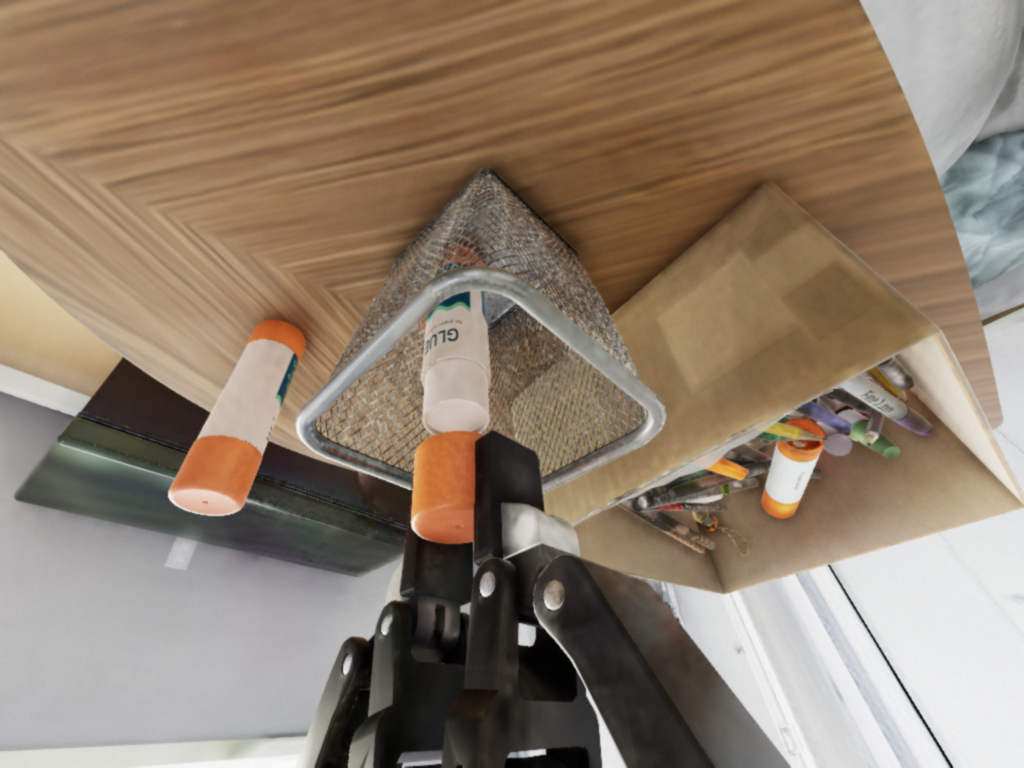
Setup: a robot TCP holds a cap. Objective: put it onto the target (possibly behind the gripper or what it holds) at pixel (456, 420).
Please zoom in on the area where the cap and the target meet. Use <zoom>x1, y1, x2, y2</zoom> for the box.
<zoom>350, 390, 540, 580</zoom>
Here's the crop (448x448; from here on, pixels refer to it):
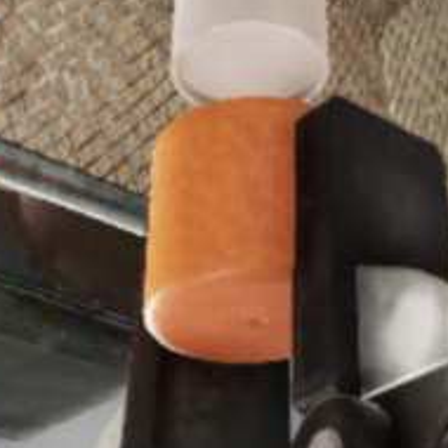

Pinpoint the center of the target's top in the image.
[250, 73]

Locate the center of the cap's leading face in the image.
[254, 153]

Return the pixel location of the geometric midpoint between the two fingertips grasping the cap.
[291, 179]

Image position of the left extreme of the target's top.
[169, 73]

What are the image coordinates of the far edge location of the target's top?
[249, 118]

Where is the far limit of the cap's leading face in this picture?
[254, 203]

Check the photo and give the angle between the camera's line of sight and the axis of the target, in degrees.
53

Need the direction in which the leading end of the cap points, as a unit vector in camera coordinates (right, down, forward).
[-0.09, -0.74, 0.66]

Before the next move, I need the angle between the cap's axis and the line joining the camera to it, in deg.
58

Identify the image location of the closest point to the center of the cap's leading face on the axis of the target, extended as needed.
[249, 161]

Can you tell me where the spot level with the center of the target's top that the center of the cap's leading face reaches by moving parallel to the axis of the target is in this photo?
[255, 64]

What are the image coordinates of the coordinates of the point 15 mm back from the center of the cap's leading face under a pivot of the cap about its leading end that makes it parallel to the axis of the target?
[254, 251]

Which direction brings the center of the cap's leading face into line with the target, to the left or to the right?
left

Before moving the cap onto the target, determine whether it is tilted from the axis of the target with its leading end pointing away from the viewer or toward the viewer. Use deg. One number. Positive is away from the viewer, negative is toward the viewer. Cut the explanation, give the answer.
-1

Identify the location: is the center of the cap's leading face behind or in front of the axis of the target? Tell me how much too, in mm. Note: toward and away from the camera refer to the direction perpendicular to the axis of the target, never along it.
2.2 mm in front

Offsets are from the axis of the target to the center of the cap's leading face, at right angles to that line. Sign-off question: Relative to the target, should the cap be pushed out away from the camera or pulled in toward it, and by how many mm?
Out away from the camera, 2.2 mm
